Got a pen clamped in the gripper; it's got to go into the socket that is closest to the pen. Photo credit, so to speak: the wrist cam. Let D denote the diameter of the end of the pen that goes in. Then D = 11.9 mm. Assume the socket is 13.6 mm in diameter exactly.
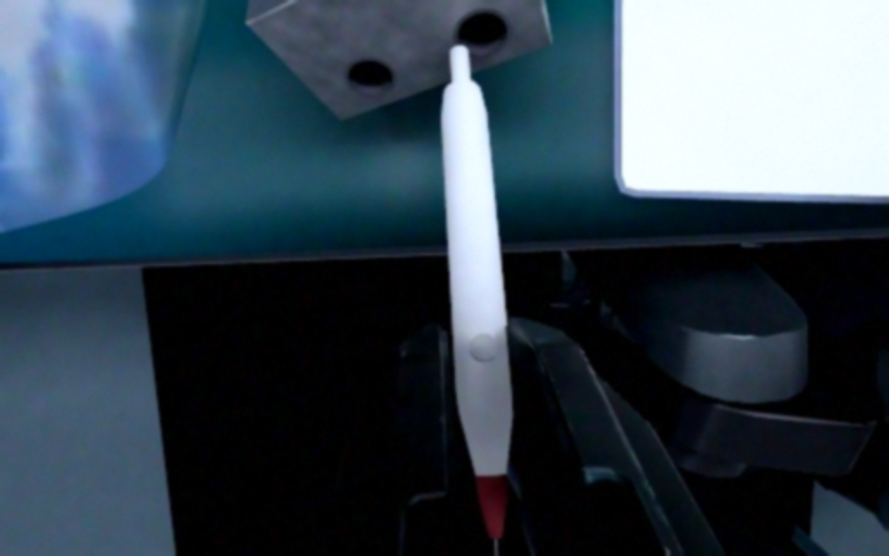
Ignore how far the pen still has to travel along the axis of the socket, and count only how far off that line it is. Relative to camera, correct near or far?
Near
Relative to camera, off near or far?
Far
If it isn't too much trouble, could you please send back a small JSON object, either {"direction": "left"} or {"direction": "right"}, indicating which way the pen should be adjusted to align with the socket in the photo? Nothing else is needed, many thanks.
{"direction": "right"}
